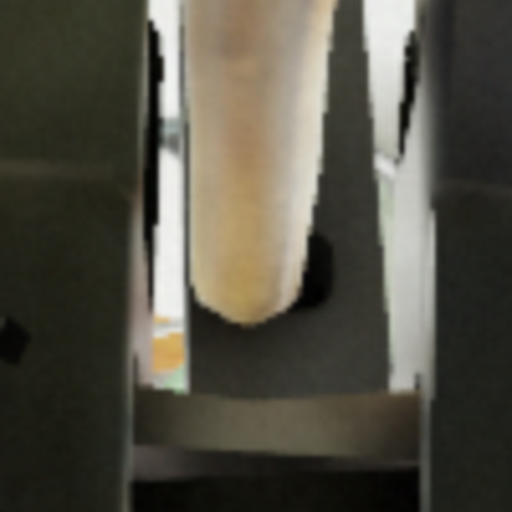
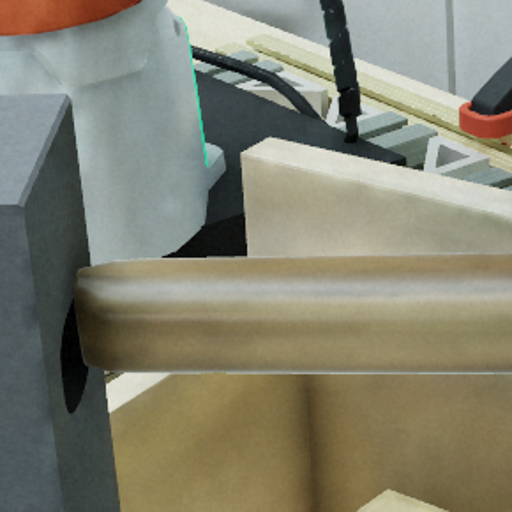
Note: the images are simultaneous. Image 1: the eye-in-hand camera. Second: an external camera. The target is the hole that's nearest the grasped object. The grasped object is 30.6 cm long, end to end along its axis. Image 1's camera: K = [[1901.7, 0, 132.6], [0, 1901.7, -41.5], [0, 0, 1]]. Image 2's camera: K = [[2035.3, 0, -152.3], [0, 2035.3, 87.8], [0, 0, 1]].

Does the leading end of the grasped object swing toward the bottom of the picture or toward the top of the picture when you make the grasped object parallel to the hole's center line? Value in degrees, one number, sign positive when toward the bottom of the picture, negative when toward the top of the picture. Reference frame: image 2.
-1
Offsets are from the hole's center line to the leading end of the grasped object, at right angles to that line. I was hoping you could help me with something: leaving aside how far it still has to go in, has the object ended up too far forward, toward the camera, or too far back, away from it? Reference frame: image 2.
back
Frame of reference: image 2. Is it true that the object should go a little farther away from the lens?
No
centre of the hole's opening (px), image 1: (277, 267)
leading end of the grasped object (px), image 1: (246, 281)
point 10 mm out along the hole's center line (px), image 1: (281, 242)
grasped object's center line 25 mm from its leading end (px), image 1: (250, 221)
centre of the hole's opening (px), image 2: (75, 351)
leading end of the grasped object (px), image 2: (82, 316)
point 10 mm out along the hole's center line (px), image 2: (151, 353)
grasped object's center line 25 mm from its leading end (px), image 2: (273, 316)
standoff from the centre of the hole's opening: 0.3 mm
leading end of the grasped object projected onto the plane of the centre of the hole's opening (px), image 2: (80, 316)
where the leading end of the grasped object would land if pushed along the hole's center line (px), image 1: (246, 282)
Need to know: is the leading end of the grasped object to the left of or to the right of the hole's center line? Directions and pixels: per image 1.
left
